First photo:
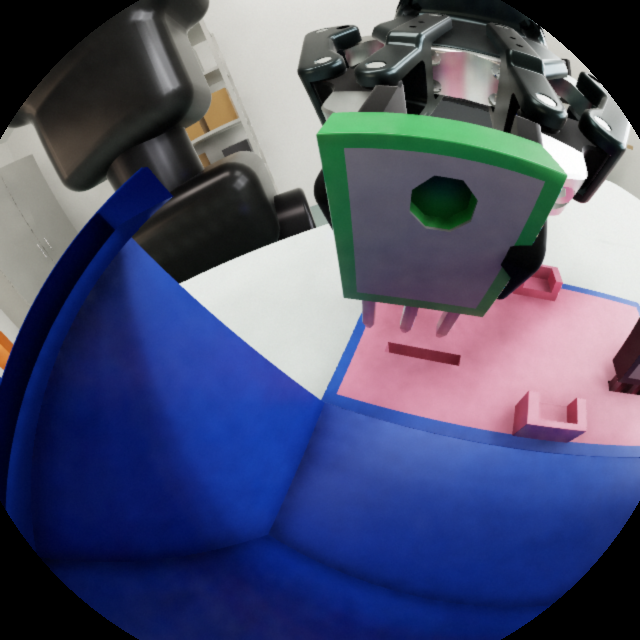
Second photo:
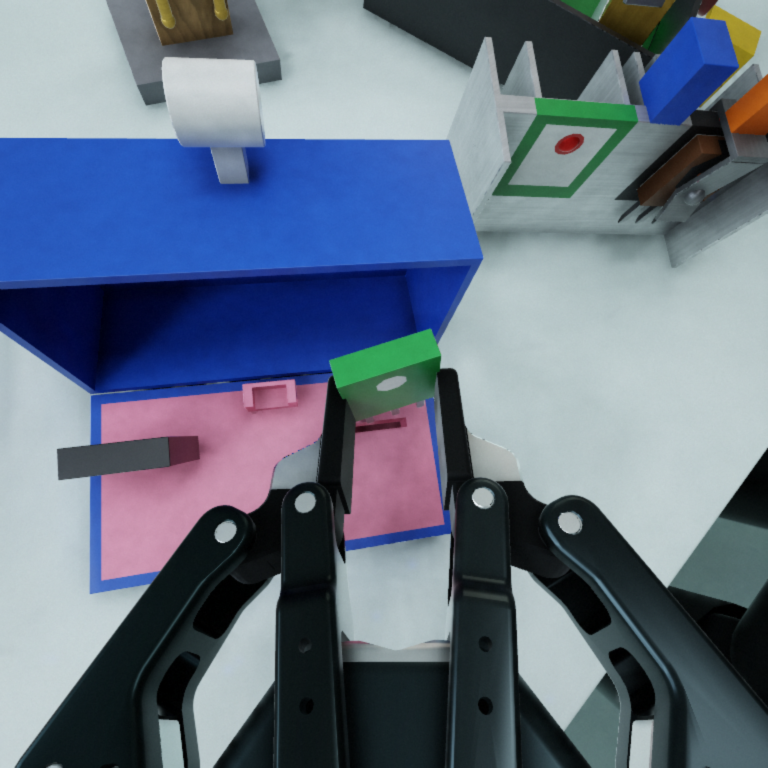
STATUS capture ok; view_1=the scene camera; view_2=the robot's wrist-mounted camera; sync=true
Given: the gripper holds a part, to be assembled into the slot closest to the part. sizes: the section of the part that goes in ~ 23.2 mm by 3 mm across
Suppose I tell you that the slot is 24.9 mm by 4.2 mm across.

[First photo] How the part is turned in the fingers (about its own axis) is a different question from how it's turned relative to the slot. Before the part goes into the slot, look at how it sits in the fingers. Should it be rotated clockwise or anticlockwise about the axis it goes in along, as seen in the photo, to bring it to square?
It should be rotated clockwise.

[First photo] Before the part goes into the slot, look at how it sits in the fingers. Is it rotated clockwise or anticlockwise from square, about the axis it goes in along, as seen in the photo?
It's rotated anticlockwise from square.

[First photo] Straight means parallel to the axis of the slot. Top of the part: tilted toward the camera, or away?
Toward

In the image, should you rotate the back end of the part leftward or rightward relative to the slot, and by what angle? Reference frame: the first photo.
Leftward, 9.8°

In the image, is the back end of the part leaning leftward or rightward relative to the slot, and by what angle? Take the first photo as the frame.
Rightward, 9.8°

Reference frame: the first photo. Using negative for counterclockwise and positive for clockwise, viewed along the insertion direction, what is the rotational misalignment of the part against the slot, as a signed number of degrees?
-9.1°

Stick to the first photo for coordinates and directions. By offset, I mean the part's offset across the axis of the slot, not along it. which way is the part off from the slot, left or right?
left
